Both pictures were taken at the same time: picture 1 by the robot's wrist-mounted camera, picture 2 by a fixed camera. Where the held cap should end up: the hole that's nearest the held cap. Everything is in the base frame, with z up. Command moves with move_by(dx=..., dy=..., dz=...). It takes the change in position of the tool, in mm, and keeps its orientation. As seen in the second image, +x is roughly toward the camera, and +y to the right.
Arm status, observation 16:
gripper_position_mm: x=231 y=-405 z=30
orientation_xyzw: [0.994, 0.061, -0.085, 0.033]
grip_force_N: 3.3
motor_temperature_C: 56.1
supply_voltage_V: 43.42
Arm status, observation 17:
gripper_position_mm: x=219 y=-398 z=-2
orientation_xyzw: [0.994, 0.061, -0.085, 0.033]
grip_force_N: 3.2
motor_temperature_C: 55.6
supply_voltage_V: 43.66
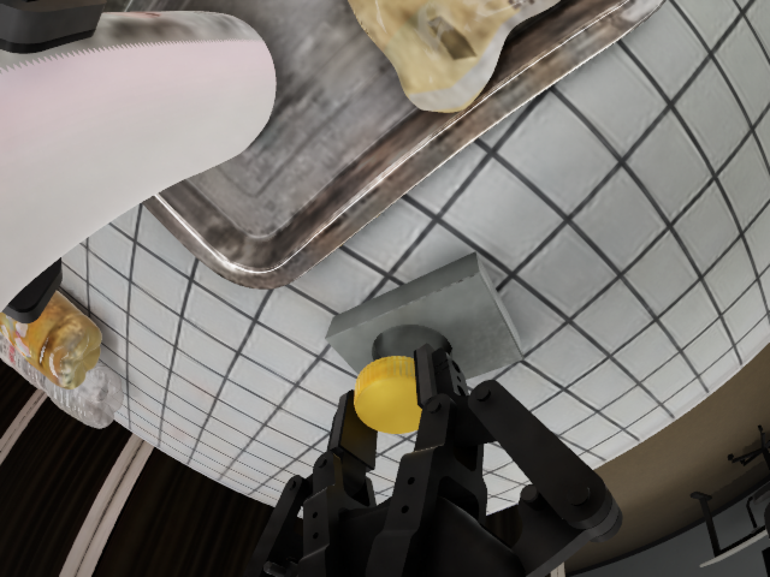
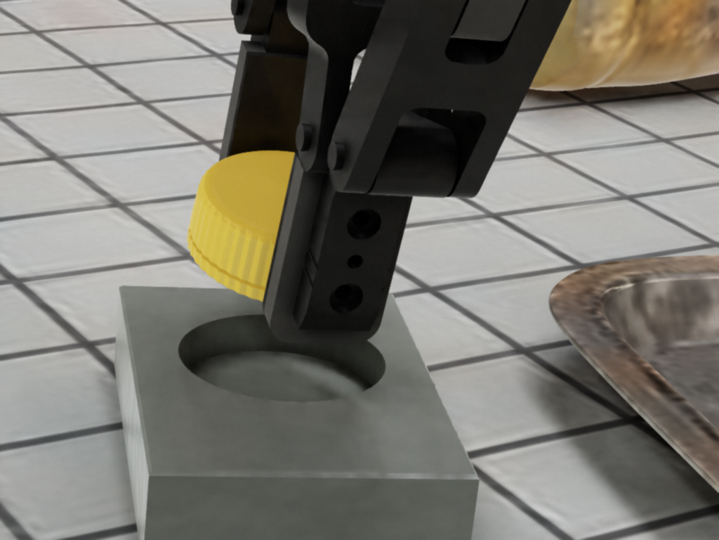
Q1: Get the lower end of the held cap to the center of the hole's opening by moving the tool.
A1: move_by(dx=7, dy=0, dz=-19)
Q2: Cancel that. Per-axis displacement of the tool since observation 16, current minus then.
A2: x=-12 y=7 z=-32
